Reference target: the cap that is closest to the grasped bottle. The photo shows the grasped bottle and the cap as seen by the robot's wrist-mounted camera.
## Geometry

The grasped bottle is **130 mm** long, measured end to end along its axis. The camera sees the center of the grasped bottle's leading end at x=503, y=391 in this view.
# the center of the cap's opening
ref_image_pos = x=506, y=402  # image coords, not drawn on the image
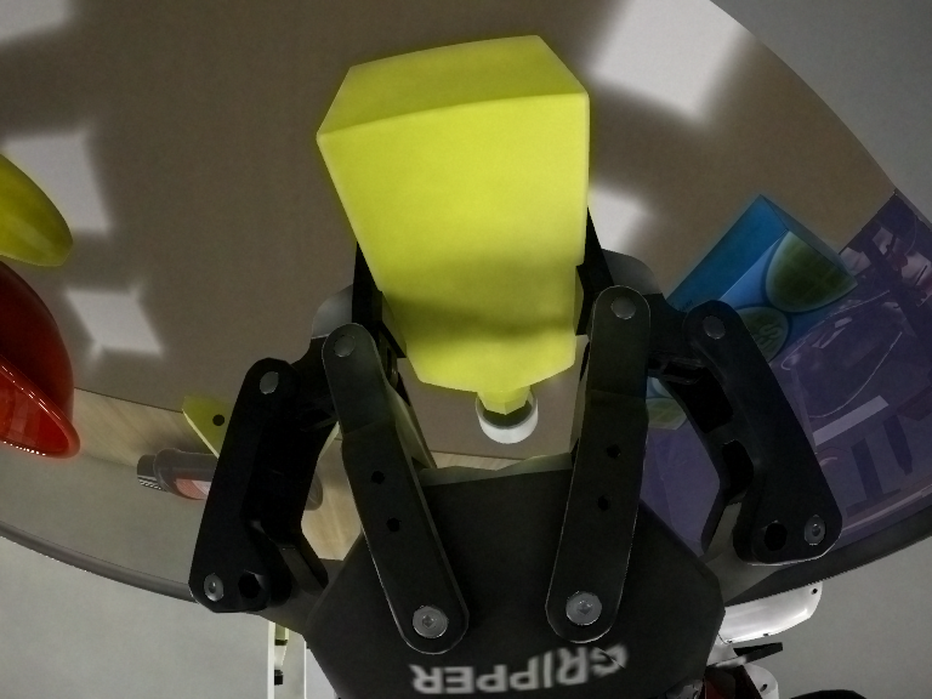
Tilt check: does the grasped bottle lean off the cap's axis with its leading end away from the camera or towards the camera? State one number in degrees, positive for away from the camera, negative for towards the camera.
0
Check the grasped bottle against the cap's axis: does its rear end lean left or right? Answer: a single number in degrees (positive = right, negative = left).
1
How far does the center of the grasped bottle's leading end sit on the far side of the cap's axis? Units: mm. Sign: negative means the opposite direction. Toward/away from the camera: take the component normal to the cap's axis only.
2
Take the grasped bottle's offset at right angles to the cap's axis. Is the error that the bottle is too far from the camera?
Yes
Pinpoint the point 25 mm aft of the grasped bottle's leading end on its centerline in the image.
x=498, y=358
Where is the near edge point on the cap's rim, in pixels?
x=510, y=426
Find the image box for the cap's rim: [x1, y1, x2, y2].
[479, 379, 533, 426]
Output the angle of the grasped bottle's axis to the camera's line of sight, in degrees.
30
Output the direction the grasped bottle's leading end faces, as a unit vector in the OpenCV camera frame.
[0.15, 0.57, 0.81]
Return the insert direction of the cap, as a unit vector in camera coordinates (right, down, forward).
[0.17, 0.57, 0.80]
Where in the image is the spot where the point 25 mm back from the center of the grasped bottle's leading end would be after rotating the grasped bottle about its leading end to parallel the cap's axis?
x=497, y=358
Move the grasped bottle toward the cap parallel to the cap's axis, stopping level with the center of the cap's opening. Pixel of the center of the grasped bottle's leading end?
x=505, y=399
